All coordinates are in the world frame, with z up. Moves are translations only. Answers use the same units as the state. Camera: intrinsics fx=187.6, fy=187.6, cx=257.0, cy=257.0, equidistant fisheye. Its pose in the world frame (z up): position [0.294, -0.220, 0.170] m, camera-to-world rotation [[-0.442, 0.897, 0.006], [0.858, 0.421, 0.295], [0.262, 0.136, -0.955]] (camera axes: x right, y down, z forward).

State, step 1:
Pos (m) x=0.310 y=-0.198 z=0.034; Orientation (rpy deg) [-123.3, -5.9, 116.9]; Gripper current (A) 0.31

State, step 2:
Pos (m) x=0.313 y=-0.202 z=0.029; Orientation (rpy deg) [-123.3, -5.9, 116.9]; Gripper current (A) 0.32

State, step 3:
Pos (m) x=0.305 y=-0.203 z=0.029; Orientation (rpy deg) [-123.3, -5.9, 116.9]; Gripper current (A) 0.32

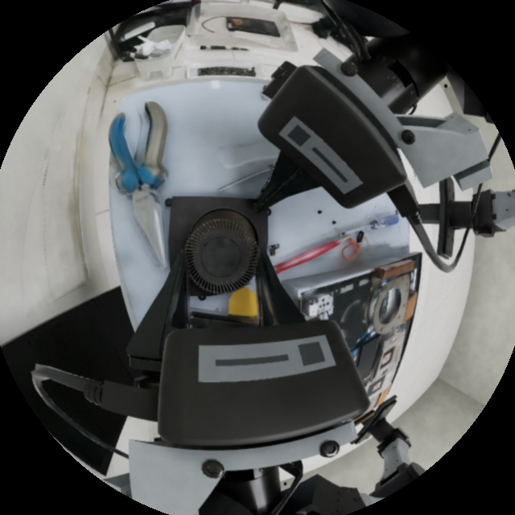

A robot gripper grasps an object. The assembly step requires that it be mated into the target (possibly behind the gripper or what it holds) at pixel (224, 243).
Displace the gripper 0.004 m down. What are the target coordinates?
x=0.305 y=-0.203 z=0.025

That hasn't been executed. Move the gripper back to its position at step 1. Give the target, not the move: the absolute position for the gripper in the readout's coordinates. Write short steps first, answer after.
Now at x=0.305 y=-0.203 z=0.029
Move by x=0.005 y=0.005 z=0.005
x: 0.305 + 0.005 = 0.310
y: -0.203 + 0.005 = -0.198
z: 0.029 + 0.005 = 0.034
Final answer: x=0.310 y=-0.198 z=0.034

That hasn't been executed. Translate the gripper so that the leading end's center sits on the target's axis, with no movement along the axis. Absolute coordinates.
x=0.295 y=-0.204 z=0.029

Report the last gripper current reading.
0.32 A
